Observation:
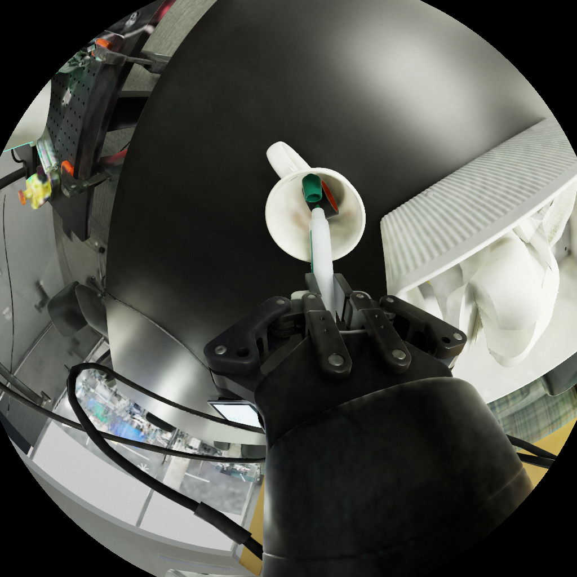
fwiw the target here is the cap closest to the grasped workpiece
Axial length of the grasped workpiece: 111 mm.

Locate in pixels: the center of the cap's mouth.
(313, 198)
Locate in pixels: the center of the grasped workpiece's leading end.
(317, 205)
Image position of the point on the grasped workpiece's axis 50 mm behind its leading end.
(320, 251)
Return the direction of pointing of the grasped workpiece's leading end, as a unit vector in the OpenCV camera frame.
[0.00, -0.95, 0.30]
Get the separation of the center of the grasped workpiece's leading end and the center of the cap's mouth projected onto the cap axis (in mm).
6.7 mm
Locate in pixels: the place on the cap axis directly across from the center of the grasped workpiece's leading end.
(313, 203)
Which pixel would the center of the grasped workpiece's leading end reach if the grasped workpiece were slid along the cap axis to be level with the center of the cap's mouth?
(316, 199)
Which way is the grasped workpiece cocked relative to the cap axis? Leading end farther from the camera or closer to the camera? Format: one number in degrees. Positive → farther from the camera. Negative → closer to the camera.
7
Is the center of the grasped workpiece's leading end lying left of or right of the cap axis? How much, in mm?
Right, 3.1 mm
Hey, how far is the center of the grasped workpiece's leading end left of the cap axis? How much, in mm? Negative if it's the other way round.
-3.1
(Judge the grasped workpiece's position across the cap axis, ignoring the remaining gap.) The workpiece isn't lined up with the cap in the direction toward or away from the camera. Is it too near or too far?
Too far
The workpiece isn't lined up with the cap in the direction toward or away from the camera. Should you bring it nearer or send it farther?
Nearer
